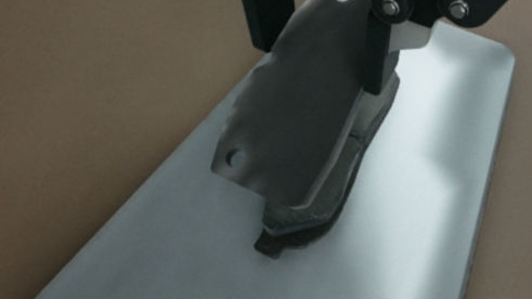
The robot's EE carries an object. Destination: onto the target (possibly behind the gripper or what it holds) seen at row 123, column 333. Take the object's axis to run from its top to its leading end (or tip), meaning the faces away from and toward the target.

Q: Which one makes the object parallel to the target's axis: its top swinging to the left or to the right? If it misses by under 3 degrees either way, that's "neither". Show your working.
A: Leading end at x=336, y=97
10 mm back along its center line: x=332, y=87
If it were straight, that would be at x=336, y=81
The difference has a component of 4.0 px to the left
At about 2.68 px/mm, that's 4.0 / 2.68 = 1.5 mm
Its top leans asin(1.5 / 10) = 9° that way, so its leading end points to the right
=> right
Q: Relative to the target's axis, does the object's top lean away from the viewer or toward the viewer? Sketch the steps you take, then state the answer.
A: Leading end at x=336, y=97
10 mm back along its center line: x=332, y=87
If it were straight, that would be at x=336, y=81
The difference has a component of 5.5 px toward the viewer
At about 2.03 px/mm, that's 5.5 / 2.03 = 2.7 mm
Its top leans asin(2.7 / 10) = 16° that way, so its leading end points away from the viewer
=> toward
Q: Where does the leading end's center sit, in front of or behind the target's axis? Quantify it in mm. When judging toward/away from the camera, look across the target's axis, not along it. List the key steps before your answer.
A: Leading end at x=336, y=97, target at x=333, y=123
Gap along the axis ≈ 25.9 mm
Pushed straight on, it lands at x=335, y=131
Its miss has a component of 8.6 px toward the viewer
Scale that way ≈ 1.84 px/mm
Offset = 8.6 / 1.84 = 4.7 mm
=> 4.7 mm in front
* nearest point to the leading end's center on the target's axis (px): x=334, y=88
